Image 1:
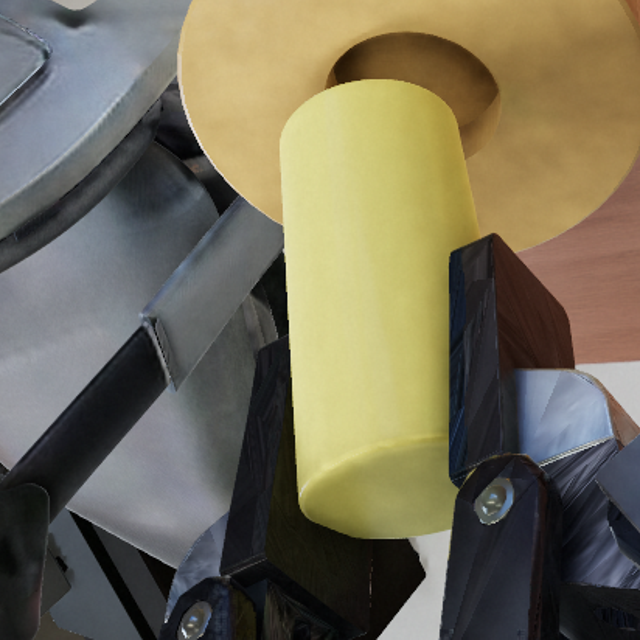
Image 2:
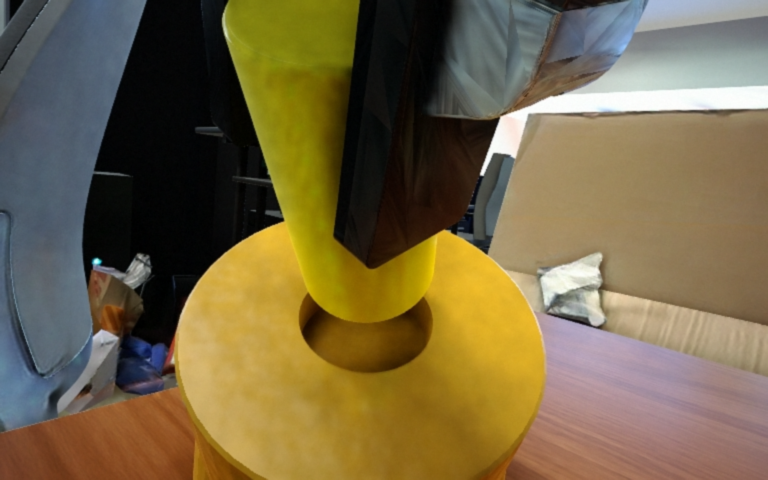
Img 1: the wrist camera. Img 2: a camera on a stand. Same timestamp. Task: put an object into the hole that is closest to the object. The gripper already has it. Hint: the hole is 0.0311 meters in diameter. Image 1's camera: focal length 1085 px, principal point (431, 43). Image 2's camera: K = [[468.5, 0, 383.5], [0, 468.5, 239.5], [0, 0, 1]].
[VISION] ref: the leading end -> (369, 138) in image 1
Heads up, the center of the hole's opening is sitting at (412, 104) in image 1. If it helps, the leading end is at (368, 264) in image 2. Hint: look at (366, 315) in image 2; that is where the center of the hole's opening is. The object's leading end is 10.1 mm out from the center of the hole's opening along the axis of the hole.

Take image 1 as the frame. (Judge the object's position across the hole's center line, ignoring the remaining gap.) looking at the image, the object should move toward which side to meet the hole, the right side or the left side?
the right side
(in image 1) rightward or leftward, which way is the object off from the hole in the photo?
leftward
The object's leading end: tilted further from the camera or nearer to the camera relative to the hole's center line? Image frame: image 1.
nearer
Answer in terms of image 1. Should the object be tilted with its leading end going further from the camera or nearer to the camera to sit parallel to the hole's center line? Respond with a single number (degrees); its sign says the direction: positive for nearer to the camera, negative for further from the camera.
-7
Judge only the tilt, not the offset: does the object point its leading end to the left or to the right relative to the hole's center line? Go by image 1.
left
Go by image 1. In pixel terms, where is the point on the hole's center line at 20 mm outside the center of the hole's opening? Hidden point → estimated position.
(401, 183)
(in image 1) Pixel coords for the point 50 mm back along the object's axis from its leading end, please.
(406, 419)
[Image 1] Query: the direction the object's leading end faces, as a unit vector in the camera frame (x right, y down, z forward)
[-0.14, -0.70, 0.70]
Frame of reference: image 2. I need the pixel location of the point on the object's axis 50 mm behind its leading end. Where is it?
(351, 70)
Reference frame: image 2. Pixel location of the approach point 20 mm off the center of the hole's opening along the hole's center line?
(373, 250)
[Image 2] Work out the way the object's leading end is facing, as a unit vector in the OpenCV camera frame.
[0.02, 0.60, 0.80]
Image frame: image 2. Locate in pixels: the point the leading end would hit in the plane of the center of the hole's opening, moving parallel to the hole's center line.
(365, 295)
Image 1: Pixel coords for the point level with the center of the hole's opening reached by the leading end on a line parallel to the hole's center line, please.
(376, 100)
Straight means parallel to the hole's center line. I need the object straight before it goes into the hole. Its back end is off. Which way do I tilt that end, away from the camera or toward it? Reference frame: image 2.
Away from the camera.
